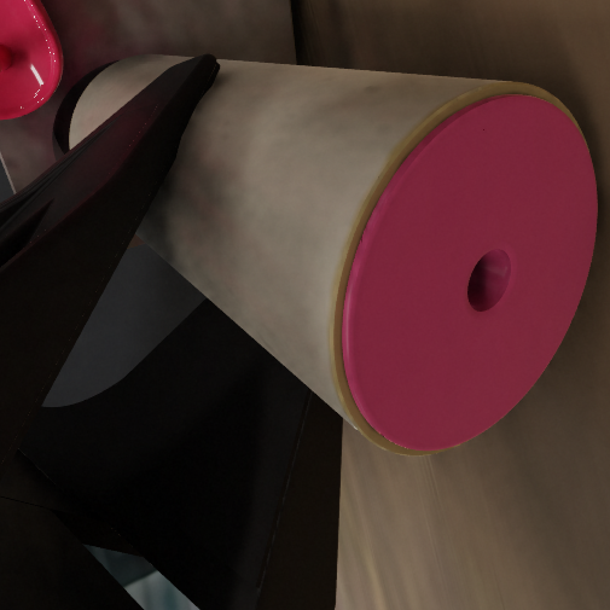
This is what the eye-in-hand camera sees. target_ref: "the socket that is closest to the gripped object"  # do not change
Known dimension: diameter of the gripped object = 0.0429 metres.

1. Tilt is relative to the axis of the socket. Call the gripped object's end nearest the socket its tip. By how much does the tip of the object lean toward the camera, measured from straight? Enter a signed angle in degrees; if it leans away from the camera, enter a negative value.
-6°

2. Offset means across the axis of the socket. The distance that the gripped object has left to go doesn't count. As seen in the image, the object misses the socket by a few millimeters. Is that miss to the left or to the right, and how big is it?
To the right, 3.2 mm

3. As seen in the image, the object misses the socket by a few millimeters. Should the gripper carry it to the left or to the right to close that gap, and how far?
To the left, 3.2 mm

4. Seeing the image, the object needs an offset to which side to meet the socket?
The left

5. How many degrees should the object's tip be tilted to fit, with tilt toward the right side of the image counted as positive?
16°

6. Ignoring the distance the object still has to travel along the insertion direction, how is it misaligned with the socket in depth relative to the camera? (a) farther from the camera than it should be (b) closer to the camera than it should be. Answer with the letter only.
b
